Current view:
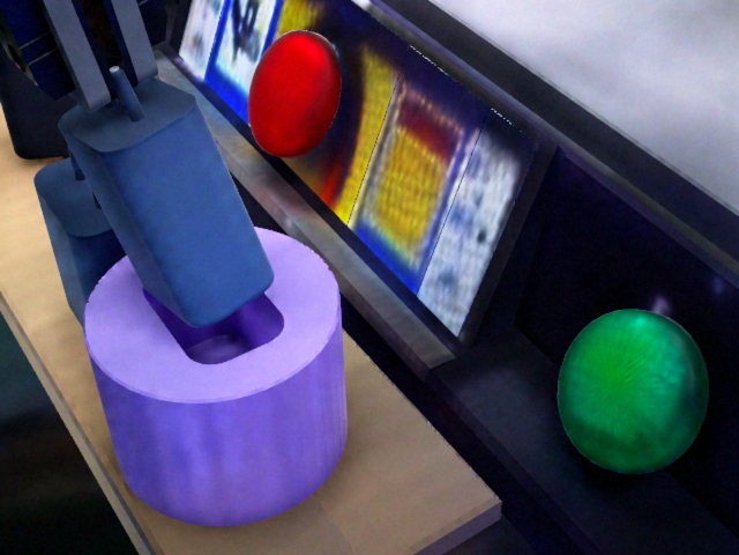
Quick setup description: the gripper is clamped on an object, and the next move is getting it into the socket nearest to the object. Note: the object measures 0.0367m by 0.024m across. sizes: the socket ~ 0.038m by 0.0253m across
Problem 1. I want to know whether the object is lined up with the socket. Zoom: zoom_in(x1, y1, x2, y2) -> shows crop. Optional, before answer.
zoom_in(0, 30, 390, 420)
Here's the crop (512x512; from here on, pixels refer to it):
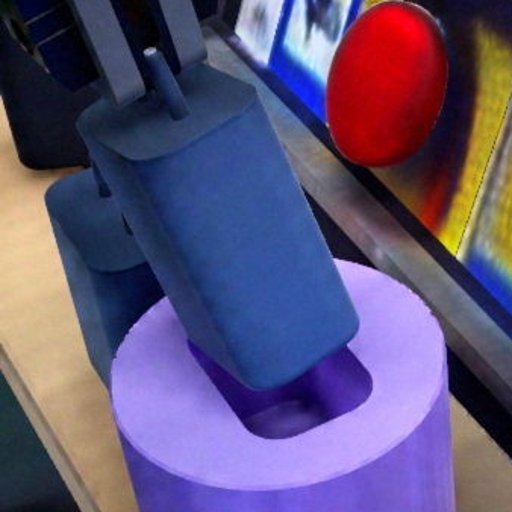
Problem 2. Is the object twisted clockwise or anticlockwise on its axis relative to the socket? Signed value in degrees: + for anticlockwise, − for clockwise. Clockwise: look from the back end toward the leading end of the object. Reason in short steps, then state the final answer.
Across its leading end, its midline runs from (219, 368) to (328, 297)
Matched to the socket, that would run from (218, 366) to (330, 299)
So it's rolled about 4° anticlockwise
Final answer: 4
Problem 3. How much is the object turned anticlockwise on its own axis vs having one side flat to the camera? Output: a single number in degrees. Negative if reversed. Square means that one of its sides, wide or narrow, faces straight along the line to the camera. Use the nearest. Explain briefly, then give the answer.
Across its leading end, its midline runs from (219, 368) to (328, 297)
Square to the camera, that would run from (214, 361) to (334, 303)
So it's rolled about 14° anticlockwise
Final answer: 14
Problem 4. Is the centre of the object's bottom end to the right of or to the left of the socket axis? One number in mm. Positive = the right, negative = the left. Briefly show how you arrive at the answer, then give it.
Leading end at (274, 332), socket at (278, 361)
Gap along the axis ≈ 7.4 mm
Pushed straight in, it lands at (279, 362)
Its miss has a component of 1.0 px to the right
Scale that way ≈ 5.43 px/mm
Offset = 1.0 / 5.43 = 0.2 mm
Final answer: 0.2
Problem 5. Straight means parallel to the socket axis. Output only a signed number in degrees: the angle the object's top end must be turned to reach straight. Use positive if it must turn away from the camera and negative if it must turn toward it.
-11
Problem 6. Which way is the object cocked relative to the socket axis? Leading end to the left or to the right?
Right
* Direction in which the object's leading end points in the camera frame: [0.31, 0.79, 0.53]
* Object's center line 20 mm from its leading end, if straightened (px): (261, 247)
